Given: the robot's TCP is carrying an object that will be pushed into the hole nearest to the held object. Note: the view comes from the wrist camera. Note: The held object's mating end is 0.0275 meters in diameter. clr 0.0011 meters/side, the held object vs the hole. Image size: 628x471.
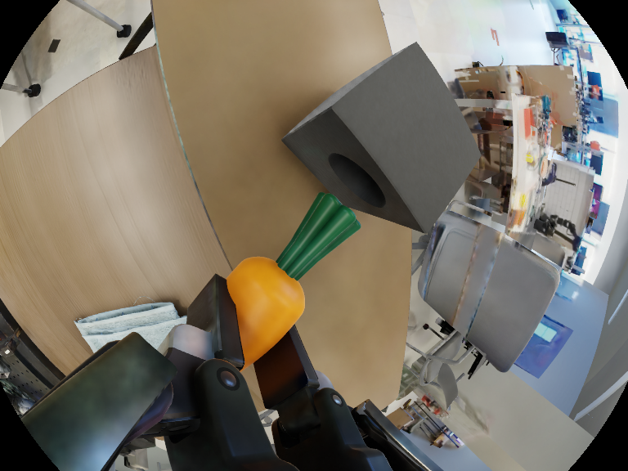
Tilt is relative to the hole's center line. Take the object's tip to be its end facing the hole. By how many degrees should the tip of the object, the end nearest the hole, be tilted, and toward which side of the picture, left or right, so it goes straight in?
2° to the right

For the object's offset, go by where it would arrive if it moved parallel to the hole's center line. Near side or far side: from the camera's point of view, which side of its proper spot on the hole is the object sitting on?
Near side

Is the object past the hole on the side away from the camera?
No

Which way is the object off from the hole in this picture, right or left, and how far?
Right, 3 mm
